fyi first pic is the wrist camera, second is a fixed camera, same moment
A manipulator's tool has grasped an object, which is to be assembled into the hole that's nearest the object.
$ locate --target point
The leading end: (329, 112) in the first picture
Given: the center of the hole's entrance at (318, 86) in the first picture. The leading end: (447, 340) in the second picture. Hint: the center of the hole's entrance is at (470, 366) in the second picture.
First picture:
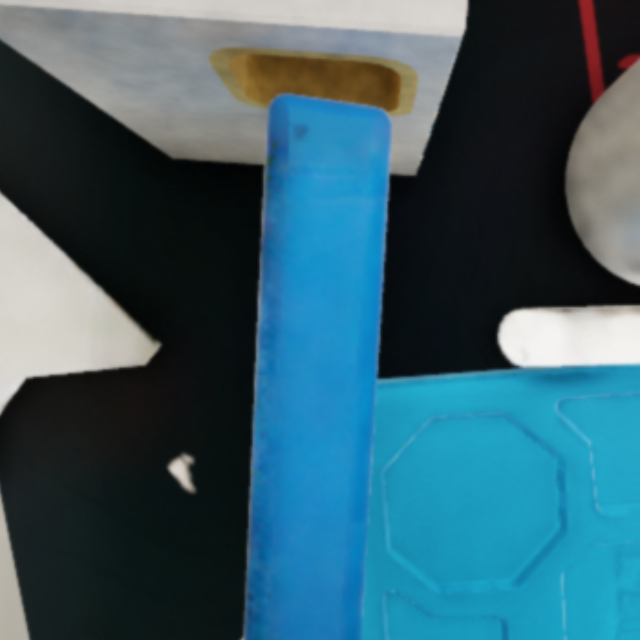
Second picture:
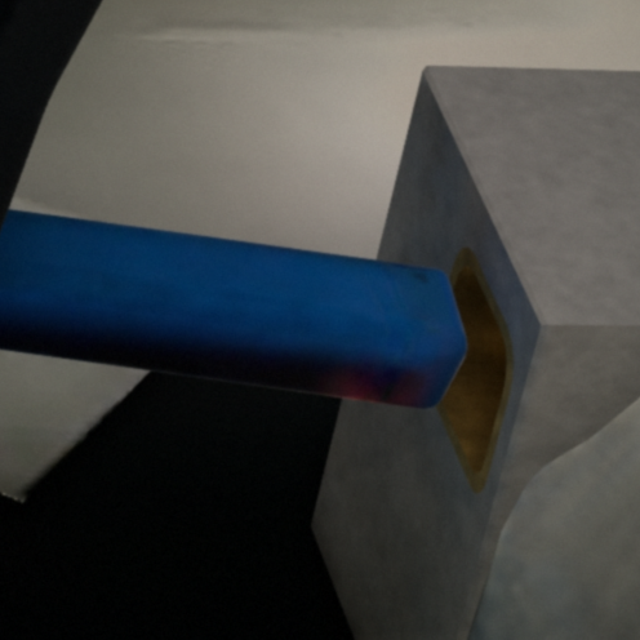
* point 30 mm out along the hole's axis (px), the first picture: (302, 343)
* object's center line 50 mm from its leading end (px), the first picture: (304, 578)
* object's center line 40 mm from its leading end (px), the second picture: (101, 291)
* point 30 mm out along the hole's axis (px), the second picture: (202, 364)
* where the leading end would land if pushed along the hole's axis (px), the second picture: (485, 340)
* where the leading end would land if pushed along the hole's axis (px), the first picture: (332, 71)
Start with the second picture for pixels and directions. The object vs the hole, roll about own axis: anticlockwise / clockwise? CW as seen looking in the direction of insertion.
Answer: clockwise
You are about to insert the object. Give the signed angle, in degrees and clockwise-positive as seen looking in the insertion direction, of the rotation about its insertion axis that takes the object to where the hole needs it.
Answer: -7°
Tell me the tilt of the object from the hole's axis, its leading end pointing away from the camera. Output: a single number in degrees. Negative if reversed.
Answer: +7
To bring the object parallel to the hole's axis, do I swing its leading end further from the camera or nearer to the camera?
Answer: nearer
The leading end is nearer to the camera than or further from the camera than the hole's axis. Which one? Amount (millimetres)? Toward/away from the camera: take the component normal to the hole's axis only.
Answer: nearer, 4.5 mm
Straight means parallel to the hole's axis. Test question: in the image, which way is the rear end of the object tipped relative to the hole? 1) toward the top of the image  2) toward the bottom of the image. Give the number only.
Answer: 1
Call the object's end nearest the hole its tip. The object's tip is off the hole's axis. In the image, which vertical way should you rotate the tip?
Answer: Up
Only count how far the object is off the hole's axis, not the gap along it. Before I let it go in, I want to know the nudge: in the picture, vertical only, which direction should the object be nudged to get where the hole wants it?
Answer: Down
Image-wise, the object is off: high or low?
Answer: High
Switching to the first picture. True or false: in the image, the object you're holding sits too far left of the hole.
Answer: False
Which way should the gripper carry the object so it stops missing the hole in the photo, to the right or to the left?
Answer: It should carry it to the left.
